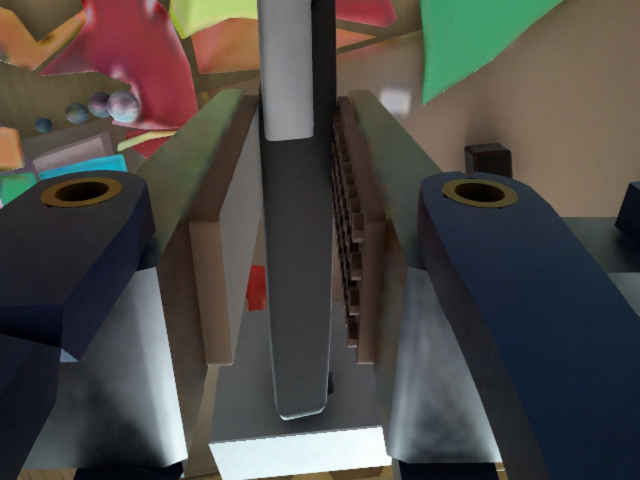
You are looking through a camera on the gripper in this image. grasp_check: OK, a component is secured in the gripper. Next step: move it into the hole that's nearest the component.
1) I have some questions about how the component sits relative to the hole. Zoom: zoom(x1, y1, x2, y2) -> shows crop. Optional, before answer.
zoom(180, 220, 440, 480)
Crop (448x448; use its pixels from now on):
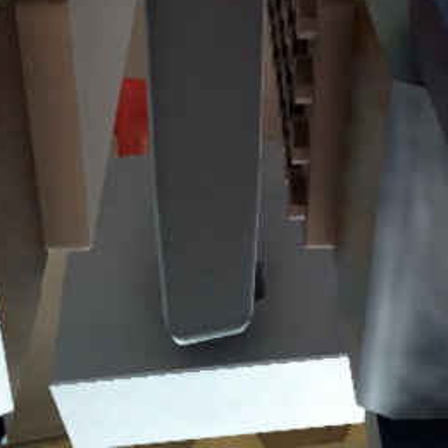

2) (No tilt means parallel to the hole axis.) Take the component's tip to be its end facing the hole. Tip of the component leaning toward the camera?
No

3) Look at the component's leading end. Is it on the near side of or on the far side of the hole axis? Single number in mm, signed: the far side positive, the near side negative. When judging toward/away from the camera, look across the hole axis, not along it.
-9.9

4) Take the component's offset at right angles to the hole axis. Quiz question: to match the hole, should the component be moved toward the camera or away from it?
Away from it

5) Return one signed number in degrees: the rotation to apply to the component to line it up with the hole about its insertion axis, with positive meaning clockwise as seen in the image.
10

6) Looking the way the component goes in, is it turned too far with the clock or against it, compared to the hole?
Against it

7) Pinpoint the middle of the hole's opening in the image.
[219, 283]

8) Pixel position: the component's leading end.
[208, 323]

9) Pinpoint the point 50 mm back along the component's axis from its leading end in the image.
[205, 116]

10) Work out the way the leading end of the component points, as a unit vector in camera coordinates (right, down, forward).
[-0.02, 0.79, 0.62]

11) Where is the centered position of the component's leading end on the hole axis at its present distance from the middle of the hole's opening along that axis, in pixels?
[218, 274]

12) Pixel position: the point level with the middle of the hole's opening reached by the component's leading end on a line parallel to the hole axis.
[209, 332]
